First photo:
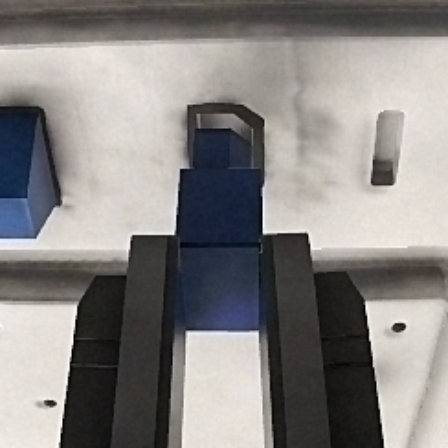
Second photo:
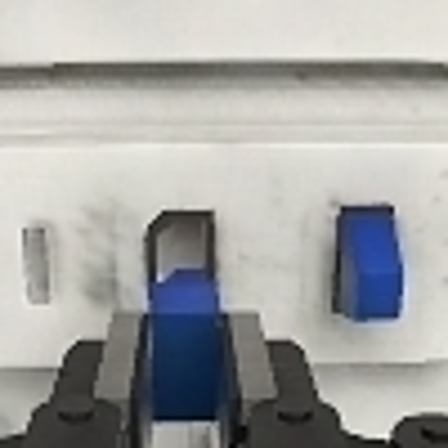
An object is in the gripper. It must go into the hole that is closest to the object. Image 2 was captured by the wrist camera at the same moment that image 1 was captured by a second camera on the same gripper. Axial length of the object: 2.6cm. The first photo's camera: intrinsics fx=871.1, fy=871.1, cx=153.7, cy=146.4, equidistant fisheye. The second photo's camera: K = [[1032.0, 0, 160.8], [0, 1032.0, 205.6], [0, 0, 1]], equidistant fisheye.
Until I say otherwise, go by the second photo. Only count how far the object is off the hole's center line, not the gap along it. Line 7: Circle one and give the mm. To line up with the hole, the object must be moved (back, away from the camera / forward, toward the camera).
Forward, toward the camera, 5 mm
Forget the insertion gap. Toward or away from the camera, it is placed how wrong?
Too far away from the camera
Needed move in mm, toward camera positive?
5 mm
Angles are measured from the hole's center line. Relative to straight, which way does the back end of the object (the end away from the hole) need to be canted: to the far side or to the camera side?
Far side
